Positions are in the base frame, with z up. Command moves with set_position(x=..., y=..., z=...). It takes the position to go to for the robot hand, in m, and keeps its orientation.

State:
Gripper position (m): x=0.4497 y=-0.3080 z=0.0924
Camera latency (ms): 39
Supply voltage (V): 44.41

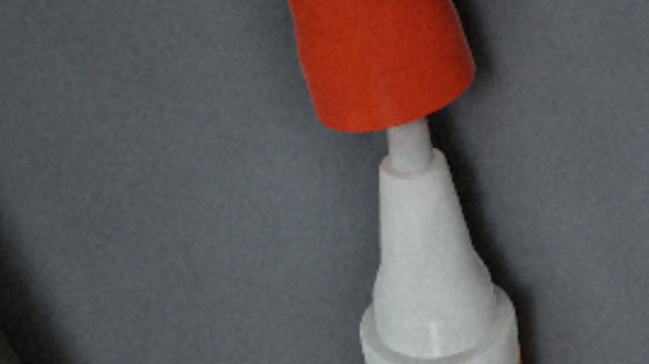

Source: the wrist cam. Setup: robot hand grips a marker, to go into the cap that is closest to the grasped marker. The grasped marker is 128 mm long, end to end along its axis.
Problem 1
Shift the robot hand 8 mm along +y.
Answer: set_position(x=0.4497, y=-0.3000, z=0.0924)
